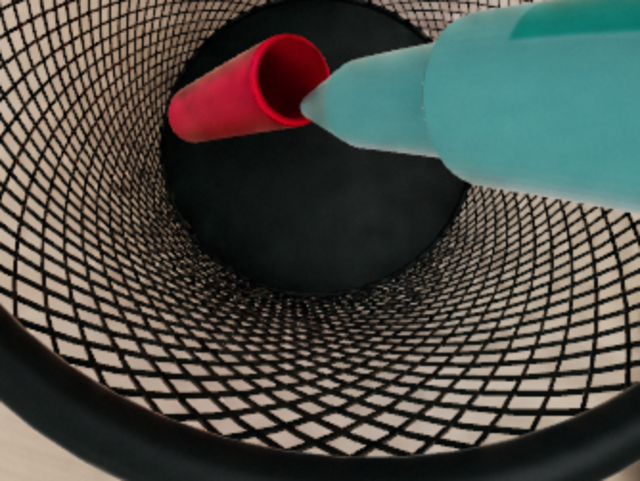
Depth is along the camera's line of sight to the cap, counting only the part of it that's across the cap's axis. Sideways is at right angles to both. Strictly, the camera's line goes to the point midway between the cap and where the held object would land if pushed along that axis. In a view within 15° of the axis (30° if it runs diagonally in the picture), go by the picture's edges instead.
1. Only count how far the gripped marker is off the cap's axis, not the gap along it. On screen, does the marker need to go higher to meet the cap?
Yes
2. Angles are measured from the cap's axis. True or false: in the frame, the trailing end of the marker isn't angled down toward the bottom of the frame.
False
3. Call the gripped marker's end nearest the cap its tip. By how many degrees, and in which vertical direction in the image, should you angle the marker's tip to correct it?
4° down
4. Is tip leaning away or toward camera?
away
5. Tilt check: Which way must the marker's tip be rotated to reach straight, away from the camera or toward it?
The tip must be rotated 9° toward the camera.
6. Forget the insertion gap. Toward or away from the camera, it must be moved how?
Away from the camera
